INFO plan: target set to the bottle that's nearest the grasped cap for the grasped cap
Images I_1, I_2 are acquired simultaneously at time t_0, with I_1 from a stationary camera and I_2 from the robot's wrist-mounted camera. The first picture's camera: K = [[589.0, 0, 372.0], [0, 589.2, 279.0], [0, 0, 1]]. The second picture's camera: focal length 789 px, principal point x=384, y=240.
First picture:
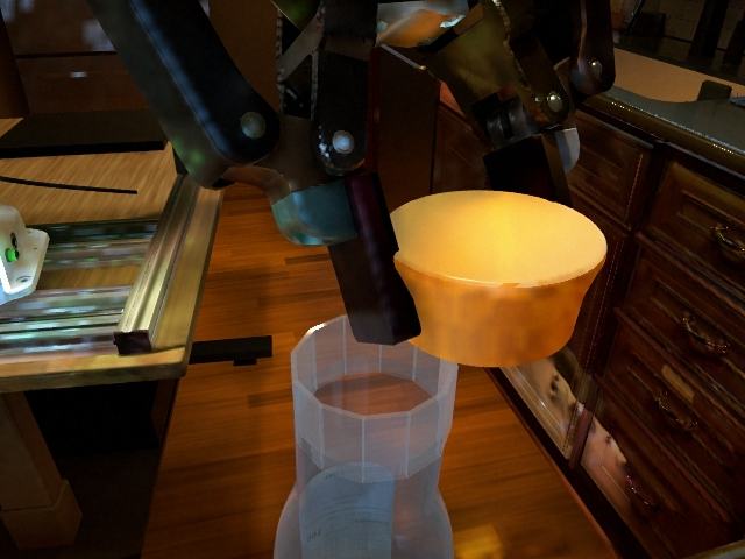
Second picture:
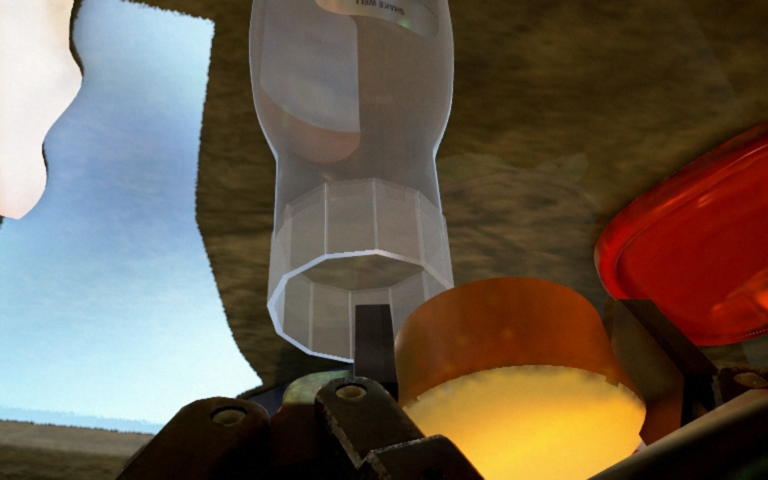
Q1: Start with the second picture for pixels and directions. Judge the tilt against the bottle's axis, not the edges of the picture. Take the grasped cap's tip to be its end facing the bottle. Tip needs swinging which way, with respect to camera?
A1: Toward the camera.
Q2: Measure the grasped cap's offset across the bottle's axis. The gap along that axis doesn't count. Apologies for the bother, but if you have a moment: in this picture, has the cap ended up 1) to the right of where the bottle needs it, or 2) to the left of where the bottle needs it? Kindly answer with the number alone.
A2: 1
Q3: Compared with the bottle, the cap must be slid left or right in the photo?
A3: Left
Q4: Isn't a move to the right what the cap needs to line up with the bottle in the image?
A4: No
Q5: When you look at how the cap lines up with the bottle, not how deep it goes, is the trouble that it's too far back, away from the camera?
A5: Yes
